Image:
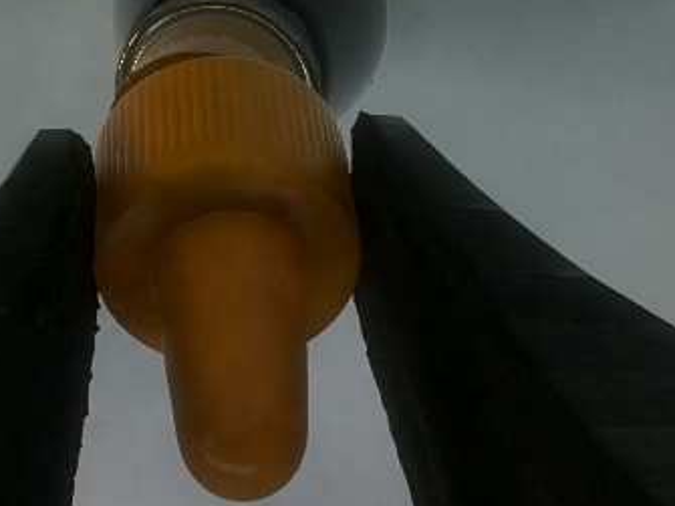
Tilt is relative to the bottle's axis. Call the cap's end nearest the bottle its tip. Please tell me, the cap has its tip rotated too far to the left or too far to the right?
Too far to the left.
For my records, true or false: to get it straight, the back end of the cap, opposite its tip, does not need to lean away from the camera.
True
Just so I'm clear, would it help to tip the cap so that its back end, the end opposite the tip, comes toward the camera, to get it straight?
Yes
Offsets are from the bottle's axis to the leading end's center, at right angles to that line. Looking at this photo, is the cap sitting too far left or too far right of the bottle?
It's sitting too far right.
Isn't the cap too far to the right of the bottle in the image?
Yes
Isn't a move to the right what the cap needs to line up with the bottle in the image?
No
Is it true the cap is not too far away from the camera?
Yes
